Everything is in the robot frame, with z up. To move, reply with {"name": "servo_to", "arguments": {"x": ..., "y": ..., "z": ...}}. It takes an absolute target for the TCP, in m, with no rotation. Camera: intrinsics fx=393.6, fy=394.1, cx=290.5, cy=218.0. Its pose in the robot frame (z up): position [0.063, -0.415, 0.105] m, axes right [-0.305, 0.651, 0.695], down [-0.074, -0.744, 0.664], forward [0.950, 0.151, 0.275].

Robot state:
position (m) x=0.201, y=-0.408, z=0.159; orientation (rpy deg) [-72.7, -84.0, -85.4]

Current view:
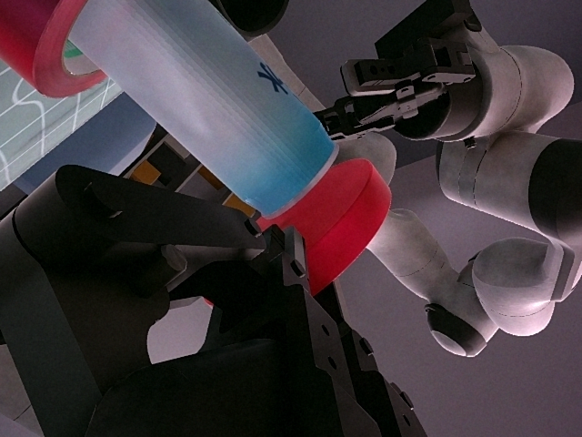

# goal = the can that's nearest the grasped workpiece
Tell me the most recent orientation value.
[-72.7, -84.0, -85.4]
